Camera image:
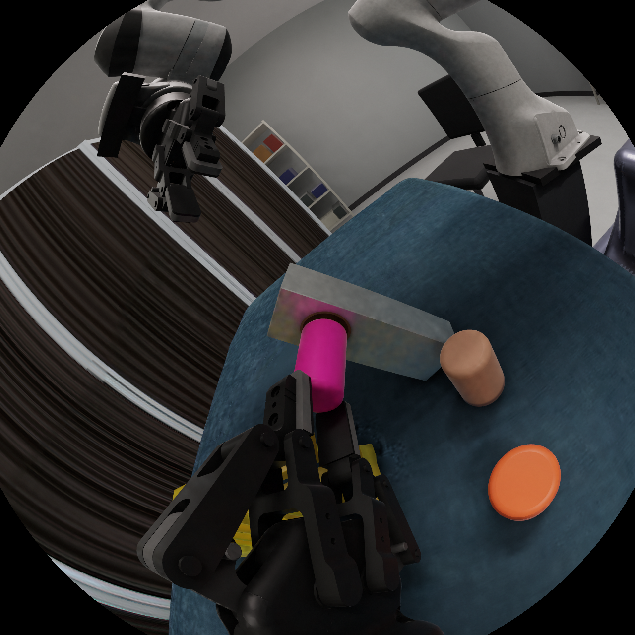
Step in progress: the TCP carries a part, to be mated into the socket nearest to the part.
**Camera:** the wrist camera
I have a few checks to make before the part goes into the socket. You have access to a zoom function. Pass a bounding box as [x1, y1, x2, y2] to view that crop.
[280, 280, 430, 430]
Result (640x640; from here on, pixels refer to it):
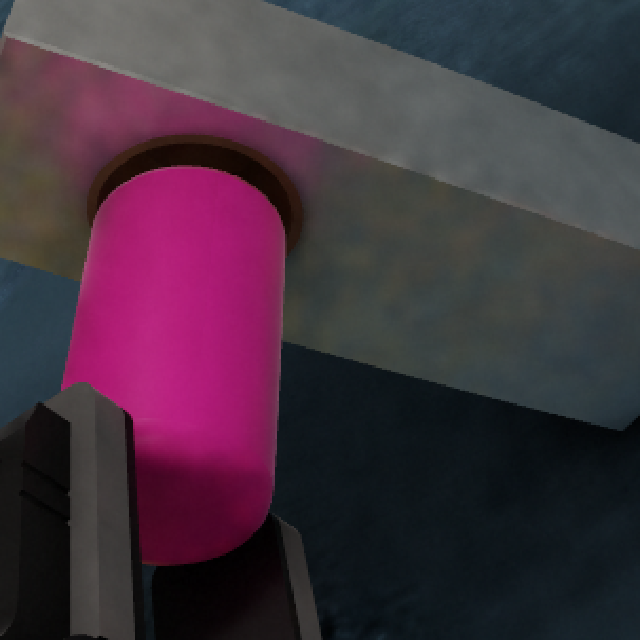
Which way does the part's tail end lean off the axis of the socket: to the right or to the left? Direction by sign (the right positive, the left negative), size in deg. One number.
2
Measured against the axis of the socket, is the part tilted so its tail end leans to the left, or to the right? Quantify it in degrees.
Right, 2 degrees
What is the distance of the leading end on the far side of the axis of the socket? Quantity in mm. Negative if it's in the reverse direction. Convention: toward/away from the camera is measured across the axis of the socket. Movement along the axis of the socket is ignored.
-1.6
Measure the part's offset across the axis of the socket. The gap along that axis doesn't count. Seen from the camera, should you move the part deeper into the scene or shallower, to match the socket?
Deeper
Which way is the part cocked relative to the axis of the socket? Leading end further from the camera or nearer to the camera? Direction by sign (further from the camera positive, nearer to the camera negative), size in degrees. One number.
4
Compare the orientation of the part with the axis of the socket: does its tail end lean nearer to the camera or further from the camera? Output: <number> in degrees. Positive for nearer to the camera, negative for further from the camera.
4
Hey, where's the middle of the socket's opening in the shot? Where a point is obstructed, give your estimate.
[194, 217]
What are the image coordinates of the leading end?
[188, 242]
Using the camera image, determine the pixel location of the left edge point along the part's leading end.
[91, 233]
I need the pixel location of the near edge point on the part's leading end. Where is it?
[196, 164]
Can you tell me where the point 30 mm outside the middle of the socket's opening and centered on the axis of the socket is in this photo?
[179, 355]
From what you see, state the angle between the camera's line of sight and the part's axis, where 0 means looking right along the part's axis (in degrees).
41 degrees
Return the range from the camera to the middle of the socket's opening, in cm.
17.9 cm
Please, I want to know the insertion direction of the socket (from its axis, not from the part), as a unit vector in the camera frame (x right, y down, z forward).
[0.09, -0.66, 0.75]
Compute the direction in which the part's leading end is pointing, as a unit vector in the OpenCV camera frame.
[0.06, -0.60, 0.80]
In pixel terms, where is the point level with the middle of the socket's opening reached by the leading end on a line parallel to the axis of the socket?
[191, 209]
